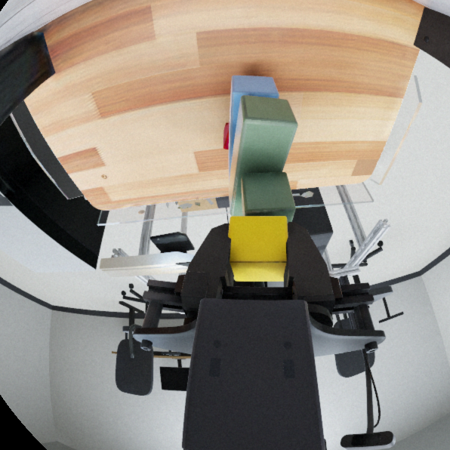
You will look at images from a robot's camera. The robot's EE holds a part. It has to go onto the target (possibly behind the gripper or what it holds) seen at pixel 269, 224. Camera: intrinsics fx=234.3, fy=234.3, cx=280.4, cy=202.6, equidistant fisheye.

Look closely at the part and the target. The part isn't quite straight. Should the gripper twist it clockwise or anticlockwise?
clockwise

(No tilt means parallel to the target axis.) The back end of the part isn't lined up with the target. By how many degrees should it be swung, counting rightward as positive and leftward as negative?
+8°

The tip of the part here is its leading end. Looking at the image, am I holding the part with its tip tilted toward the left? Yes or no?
No

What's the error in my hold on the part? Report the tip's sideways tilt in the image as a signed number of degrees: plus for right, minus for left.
8°

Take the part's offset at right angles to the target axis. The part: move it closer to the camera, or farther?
Farther

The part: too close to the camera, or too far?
Too close

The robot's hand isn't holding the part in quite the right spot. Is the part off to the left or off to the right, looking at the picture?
It's off to the left.

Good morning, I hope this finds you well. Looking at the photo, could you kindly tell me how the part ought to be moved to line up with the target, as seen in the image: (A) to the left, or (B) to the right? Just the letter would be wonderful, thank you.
B

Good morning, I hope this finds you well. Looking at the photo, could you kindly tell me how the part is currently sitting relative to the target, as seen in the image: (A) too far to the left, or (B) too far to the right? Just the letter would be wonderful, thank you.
A
